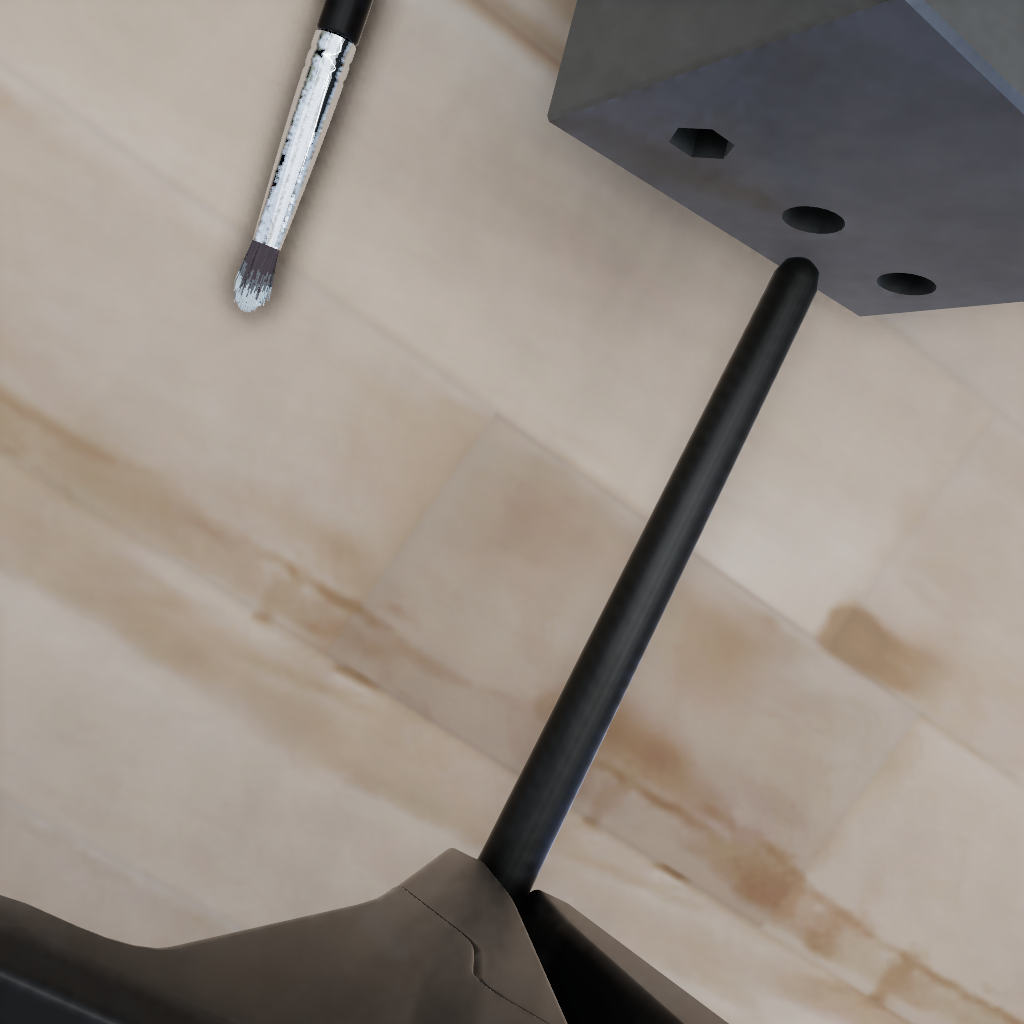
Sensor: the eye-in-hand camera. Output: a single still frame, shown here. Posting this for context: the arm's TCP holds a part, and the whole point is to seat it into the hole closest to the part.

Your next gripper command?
Swing the part's tail end 12° right and 3° to the far side, pivoting on its leading end. Then guide it straight in.
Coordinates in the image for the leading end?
[804, 261]
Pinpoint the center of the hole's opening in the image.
[813, 220]
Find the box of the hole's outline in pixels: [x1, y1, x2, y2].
[781, 206, 844, 233]
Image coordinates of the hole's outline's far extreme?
[810, 232]
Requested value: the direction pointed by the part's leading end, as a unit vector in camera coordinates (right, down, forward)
[0.45, -0.89, 0.10]
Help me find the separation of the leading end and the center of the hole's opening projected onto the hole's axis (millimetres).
4.6
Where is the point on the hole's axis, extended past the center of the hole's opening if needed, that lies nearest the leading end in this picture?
[803, 261]
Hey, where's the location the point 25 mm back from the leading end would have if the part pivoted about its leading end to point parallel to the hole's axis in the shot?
[752, 490]
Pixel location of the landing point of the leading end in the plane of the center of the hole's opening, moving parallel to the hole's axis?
[814, 220]
